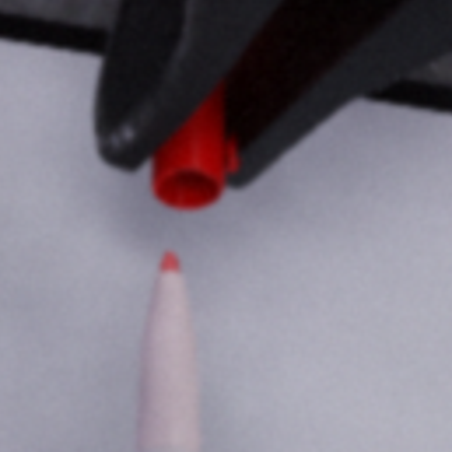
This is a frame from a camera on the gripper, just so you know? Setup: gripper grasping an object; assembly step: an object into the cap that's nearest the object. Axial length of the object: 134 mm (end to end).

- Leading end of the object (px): (170, 253)
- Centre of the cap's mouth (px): (188, 189)
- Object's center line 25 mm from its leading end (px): (168, 409)
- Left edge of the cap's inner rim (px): (157, 189)
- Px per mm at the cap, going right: 6.9
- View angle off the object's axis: 57°
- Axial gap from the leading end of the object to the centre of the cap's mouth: 0.82 cm
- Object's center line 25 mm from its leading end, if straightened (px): (170, 412)
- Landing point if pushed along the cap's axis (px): (170, 203)
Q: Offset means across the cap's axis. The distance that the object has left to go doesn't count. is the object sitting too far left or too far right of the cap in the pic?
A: too far left
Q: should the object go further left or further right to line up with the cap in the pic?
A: further right
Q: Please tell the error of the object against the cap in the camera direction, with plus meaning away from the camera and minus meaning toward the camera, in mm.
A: +3.6 mm
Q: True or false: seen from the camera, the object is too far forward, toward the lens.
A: False
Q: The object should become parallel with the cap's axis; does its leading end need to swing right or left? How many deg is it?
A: 0°
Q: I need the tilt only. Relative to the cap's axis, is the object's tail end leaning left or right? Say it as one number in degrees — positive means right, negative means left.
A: 0
